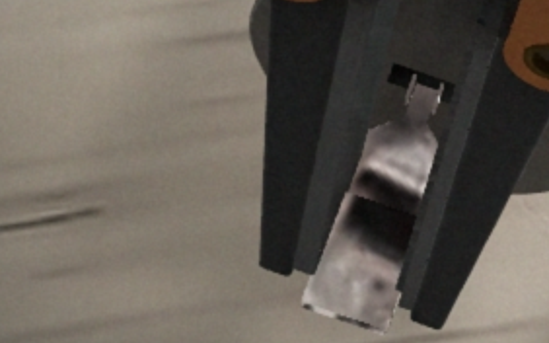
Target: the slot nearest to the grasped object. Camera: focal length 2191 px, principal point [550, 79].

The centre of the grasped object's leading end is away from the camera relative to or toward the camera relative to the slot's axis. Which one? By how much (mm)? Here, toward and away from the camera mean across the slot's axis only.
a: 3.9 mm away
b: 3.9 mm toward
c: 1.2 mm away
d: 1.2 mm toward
b

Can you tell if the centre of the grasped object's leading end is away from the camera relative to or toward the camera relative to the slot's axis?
Toward

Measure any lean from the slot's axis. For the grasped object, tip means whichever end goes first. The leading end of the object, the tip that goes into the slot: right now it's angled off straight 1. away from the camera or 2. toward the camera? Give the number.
2

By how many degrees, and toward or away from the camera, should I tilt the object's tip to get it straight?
14 degrees, away from the camera.

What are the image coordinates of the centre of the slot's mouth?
[433, 87]

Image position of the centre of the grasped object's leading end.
[428, 83]

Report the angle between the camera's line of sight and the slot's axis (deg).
59 degrees

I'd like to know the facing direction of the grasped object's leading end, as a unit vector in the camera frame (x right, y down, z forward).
[0.30, -0.90, 0.31]

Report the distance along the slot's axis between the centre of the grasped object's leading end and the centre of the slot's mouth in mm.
1.9 mm

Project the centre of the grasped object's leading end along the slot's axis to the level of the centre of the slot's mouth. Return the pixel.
[432, 71]

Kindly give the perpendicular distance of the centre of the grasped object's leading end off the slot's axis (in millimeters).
4.0 mm
